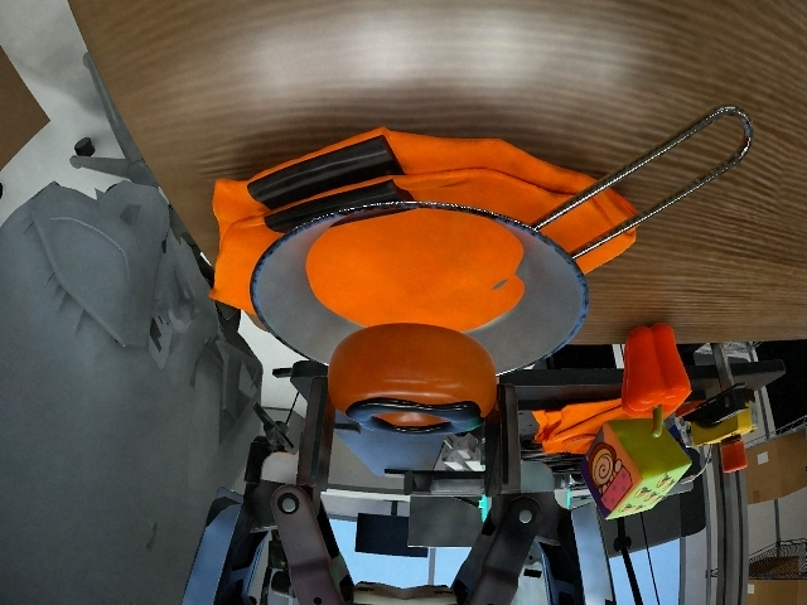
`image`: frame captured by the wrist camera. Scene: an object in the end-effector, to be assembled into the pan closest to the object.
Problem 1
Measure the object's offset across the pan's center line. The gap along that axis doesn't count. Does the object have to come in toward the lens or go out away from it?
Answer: out
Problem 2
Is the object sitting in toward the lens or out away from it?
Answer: in
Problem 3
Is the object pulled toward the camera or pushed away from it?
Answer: pulled
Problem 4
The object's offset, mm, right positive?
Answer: -1.3 mm
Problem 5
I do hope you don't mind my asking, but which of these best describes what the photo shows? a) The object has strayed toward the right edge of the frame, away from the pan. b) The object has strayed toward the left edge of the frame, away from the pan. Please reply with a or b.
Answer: b
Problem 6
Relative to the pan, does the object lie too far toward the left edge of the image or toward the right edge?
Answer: It lies too far toward the left edge.
